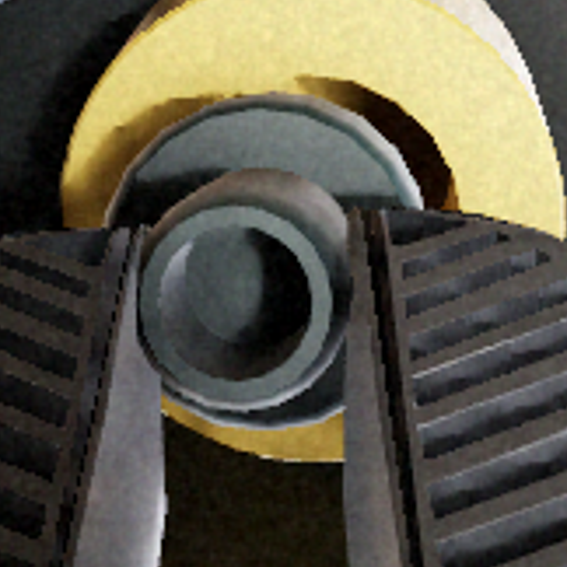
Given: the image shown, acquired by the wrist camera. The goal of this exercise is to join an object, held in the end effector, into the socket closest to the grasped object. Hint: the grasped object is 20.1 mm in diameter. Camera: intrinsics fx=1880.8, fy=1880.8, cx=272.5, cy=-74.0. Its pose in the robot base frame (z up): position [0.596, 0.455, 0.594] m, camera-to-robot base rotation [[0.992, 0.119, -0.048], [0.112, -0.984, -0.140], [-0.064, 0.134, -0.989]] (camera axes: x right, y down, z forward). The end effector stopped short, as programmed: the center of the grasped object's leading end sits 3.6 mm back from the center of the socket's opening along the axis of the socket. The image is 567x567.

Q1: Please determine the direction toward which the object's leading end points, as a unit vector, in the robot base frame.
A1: [0.03, -0.19, -0.98]
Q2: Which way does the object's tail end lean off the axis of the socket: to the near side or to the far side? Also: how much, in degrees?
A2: 11.0° to the near side
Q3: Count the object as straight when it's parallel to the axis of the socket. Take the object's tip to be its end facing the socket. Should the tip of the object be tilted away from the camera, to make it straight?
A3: No
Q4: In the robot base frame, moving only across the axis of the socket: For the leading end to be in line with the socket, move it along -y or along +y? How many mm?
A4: 0.4 mm +y
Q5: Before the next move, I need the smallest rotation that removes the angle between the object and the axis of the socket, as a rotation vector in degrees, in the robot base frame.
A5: [11, 2, 0]
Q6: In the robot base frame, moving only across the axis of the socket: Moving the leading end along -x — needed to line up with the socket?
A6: no
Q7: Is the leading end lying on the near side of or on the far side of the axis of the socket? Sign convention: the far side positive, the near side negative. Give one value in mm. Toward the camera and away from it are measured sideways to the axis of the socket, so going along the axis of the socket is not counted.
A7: 0.5
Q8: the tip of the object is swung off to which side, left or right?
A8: right
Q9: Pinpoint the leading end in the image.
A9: (278, 240)
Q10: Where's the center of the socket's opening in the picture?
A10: (309, 223)
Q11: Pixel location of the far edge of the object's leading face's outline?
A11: (250, 389)
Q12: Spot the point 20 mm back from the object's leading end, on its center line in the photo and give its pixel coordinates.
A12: (253, 276)
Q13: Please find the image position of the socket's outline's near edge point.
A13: (336, 76)
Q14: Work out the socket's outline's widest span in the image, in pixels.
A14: 304
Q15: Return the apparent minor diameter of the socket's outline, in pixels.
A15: 290
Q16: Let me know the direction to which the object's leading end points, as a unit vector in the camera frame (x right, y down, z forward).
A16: [0.07, 0.06, 1.00]
